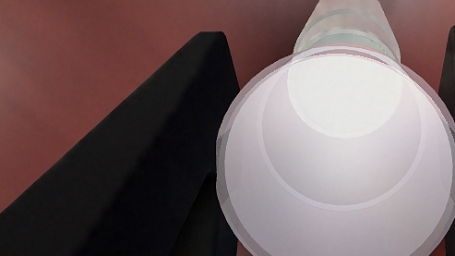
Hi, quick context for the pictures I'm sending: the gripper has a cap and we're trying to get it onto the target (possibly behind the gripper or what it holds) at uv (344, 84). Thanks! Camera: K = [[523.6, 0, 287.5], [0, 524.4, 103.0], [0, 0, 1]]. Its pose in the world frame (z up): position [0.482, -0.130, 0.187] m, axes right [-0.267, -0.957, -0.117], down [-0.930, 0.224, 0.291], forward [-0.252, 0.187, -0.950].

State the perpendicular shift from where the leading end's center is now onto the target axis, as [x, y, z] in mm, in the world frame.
[-0.4, -0.2, 0.0]
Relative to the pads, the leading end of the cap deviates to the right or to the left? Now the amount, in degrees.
0°
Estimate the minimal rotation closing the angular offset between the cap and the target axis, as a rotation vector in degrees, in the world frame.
[-2, -9, 0]
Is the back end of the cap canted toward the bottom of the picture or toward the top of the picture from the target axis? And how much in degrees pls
9° up
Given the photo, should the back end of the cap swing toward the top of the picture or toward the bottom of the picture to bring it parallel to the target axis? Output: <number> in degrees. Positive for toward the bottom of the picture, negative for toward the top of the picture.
+9
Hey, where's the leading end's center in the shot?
(340, 128)
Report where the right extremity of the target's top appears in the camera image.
(403, 86)
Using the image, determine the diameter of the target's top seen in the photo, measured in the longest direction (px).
116
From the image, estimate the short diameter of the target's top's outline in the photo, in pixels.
111
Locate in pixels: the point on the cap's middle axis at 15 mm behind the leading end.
(337, 151)
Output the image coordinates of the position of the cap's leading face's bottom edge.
(337, 211)
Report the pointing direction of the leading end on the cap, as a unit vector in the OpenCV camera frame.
[0.12, -0.13, 0.98]
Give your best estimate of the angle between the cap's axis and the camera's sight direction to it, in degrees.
10
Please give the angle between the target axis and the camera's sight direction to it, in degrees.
15
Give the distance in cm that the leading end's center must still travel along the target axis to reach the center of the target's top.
Hard to tell when looking along the axis: roughly 2.2 to 3.3 cm. A look from the side would settle it.
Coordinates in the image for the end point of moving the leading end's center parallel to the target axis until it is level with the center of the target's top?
(343, 83)
